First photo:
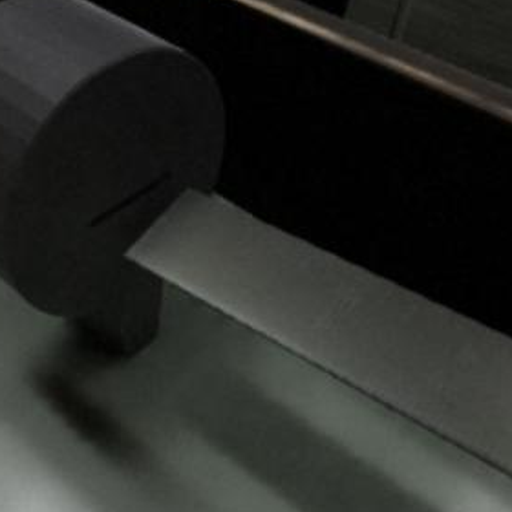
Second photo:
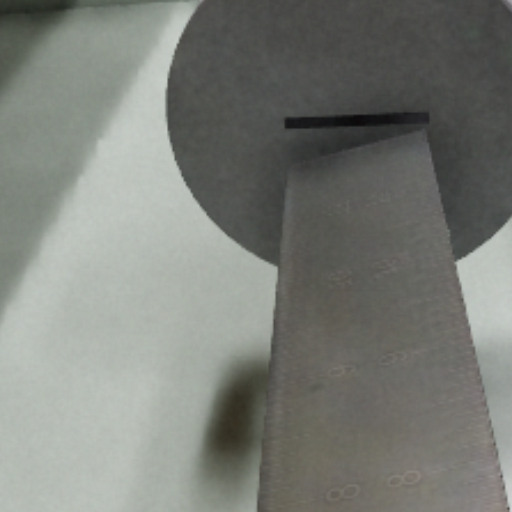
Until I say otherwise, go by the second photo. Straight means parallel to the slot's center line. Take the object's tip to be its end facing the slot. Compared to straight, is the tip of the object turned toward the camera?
No
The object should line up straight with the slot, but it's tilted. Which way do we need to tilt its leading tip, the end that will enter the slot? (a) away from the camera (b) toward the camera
b
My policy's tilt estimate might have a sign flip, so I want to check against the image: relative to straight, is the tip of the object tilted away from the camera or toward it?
The tip is tilted away from the camera.
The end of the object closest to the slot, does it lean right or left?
It leans left.
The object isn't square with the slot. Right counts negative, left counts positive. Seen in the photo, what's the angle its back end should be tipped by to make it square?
3.7°
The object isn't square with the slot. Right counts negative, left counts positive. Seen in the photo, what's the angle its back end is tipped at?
-3.7°
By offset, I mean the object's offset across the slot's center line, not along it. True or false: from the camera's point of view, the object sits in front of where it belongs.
False
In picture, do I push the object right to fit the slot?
No
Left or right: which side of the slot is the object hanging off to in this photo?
right
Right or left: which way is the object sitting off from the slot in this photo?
right
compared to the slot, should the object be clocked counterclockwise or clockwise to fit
clockwise
